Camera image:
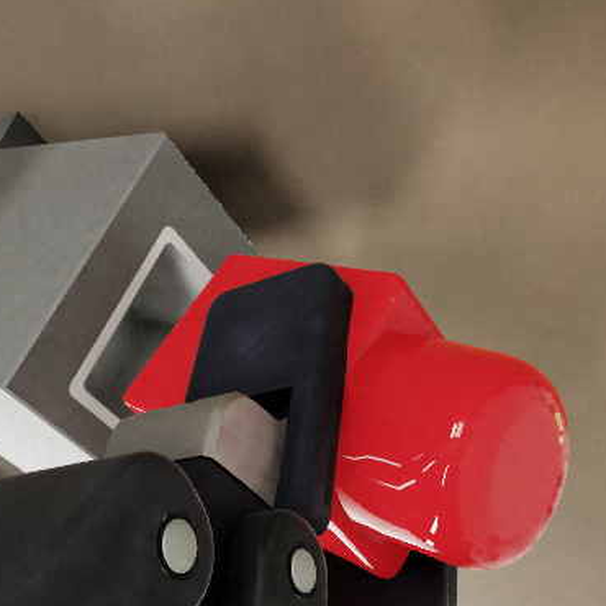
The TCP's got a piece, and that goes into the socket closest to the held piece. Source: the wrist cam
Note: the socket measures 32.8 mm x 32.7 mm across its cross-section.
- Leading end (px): (230, 378)
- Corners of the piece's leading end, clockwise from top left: (231, 250), (323, 360), (230, 501), (118, 398)
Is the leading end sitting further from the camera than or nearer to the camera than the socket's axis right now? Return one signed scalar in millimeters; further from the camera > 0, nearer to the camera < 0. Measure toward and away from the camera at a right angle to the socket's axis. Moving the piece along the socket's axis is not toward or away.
-3.7
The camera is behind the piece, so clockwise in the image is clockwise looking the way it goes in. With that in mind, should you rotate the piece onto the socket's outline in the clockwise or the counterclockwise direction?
Rotate it in the counterclockwise direction.
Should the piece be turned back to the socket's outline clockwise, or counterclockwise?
counterclockwise
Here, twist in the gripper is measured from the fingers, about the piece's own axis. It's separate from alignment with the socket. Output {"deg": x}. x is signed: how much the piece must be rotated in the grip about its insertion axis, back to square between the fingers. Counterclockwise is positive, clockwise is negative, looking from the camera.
{"deg": 2}
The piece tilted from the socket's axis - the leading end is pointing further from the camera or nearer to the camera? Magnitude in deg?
Further, 10°
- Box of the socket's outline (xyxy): [81, 239, 252, 473]
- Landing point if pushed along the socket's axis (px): (161, 365)
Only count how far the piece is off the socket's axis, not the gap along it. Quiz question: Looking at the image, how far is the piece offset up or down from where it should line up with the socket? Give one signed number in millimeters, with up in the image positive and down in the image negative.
-1.8 mm
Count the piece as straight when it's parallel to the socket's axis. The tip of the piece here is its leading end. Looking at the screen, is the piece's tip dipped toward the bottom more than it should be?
No
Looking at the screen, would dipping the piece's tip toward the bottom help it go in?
Yes
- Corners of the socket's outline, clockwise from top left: (168, 239), (252, 335), (183, 473), (81, 386)
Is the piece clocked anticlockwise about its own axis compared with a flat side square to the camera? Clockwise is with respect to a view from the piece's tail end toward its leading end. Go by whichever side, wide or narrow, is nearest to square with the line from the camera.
No
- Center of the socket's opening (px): (176, 358)
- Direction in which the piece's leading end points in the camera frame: [-0.60, -0.09, 0.80]
